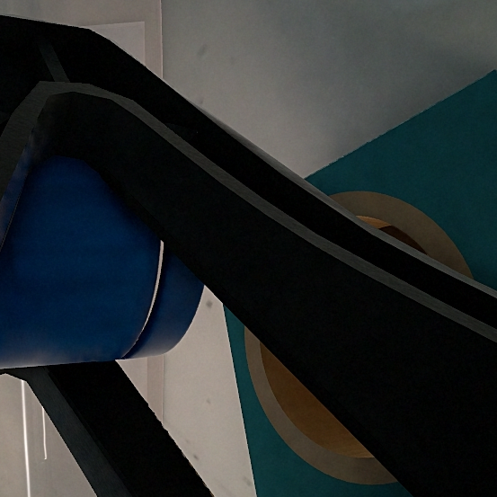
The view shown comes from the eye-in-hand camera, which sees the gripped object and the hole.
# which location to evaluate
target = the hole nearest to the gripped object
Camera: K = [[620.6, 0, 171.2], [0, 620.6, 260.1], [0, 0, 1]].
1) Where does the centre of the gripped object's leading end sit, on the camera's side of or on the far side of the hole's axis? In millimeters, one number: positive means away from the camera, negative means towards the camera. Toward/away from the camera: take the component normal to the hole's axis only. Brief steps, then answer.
Leading end at [146, 223], hole at [343, 334]
Gap along the axis ≈ 28.3 mm
Pushed straight in, it lands at [310, 241]
Its miss has a component of 36.0 px away from the camera
Scale that way ≈ 5.76 px/mm
Offset = 36.0 / 5.76 = 6.2 mm
=> 6.2
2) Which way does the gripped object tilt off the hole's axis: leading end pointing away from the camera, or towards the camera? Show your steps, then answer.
If it were straight, the gripped object would be seen about 56° from end-on
It's seen about 66° from end-on
Its rear end leans 66 - 56 = 10° away from the camera, so its leading end points towards the camera
=> towards
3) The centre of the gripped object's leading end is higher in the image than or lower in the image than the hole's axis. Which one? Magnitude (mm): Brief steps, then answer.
Leading end at [146, 223], hole at [343, 334]
Gap along the axis ≈ 28.3 mm
Pushed straight in, it lands at [310, 241]
Its miss has a component of 90.6 px up in the image
Scale that way ≈ 7.24 px/mm
Offset = 90.6 / 7.24 = 12.5 mm
=> higher, 12.5 mm
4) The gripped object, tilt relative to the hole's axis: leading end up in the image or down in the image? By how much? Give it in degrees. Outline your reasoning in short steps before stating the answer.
Leading end at [146, 223]
10 mm back along its center line: [62, 222]
If it were straight, that would be at [68, 214]
The difference has a component of 7.2 px down in the image
At about 9.32 px/mm, that's 7.2 / 9.32 = 0.8 mm
Its rear end leans asin(0.8 / 10) = 5° that way, so its leading end points up in the image
=> up, 5°
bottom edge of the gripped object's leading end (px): [149, 354]
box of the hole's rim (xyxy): [259, 216, 457, 457]
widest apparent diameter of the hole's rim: 243 px
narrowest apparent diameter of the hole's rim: 197 px
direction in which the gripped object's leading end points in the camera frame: [0.89, -0.02, 0.45]
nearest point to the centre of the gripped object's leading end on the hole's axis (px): [173, 337]
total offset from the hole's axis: 14.0 mm
